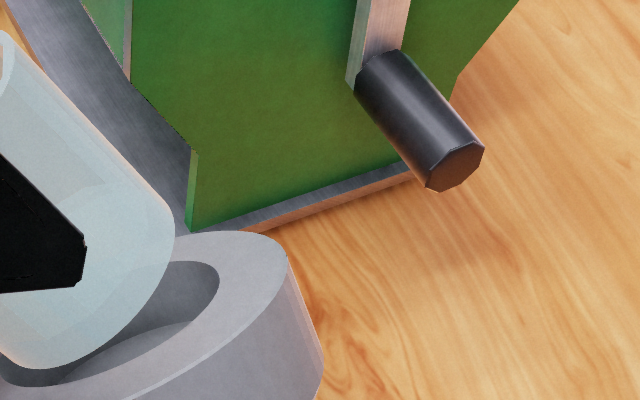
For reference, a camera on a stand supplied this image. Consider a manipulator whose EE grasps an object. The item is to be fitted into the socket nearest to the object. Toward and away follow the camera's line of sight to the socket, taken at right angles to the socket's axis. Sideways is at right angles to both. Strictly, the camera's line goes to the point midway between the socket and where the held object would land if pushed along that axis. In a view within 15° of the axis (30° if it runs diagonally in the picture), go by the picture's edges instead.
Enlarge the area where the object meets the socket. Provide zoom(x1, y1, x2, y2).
zoom(0, 70, 330, 400)
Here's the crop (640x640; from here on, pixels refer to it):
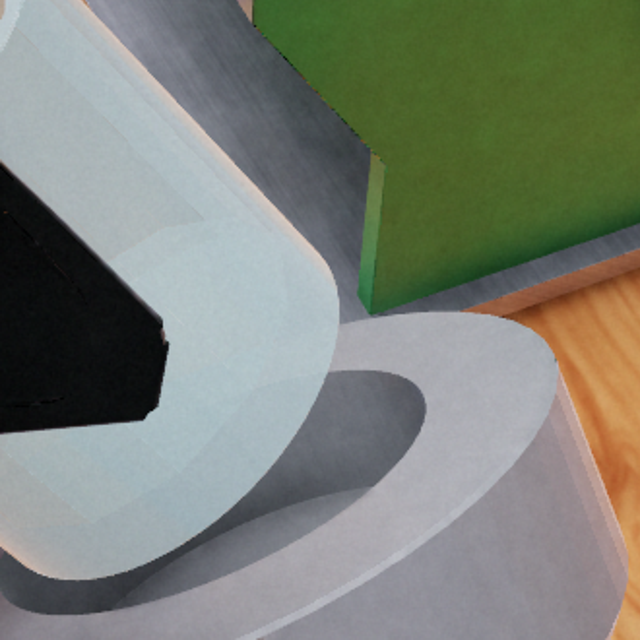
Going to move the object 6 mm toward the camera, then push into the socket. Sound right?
No. Swing the object's back end 19 degrees right and 18 degrees away from the camera, pivoting on its leading end. Then make that move, and push it straight in.
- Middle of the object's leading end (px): (164, 397)
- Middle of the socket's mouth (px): (213, 482)
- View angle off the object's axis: 56 degrees
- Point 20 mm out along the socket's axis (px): (157, 360)
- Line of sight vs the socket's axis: 69 degrees
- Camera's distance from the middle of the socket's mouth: 29.7 cm
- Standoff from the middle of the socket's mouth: 13 mm
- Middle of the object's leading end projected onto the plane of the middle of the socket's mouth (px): (199, 473)
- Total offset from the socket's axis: 6 mm
